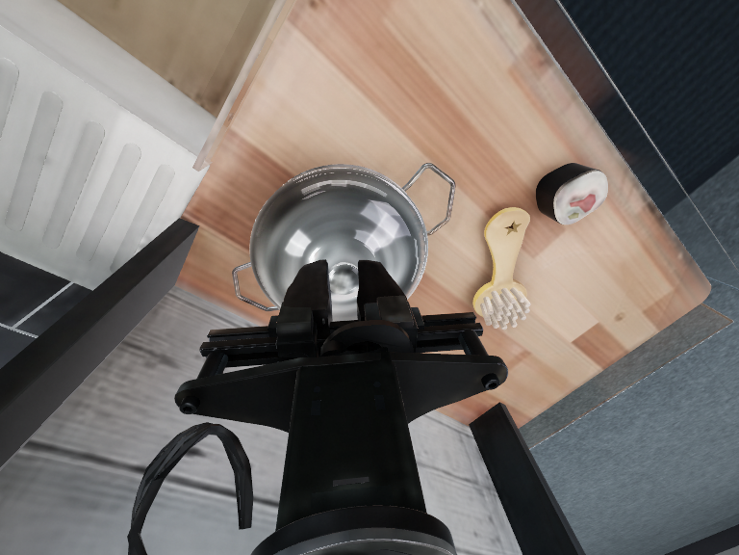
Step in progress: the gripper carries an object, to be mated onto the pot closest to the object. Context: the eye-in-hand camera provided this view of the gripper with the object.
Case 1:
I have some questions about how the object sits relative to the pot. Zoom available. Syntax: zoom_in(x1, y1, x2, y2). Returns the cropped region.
zoom_in(210, 110, 530, 430)
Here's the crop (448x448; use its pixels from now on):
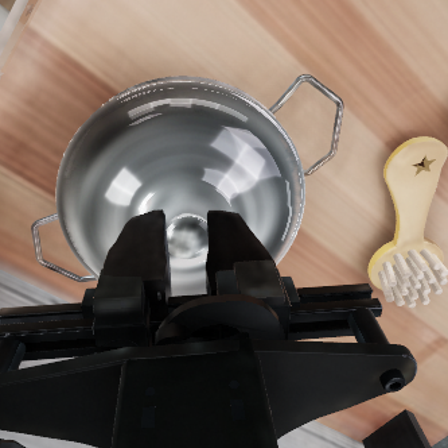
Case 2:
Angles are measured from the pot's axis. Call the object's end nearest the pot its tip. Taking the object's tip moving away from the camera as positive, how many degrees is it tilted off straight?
2°
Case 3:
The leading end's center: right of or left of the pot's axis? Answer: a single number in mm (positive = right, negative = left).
-0.7
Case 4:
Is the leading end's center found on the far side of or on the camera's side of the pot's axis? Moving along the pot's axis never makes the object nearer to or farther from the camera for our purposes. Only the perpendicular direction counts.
camera's side
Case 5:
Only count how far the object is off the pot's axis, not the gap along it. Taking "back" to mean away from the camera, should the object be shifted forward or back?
back
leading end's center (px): [185, 208]
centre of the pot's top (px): [186, 197]
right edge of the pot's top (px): [300, 188]
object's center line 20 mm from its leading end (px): [188, 234]
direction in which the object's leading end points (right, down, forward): [-0.13, -0.49, 0.86]
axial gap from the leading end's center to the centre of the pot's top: 16.7 mm
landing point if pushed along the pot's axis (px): [183, 189]
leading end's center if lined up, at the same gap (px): [187, 217]
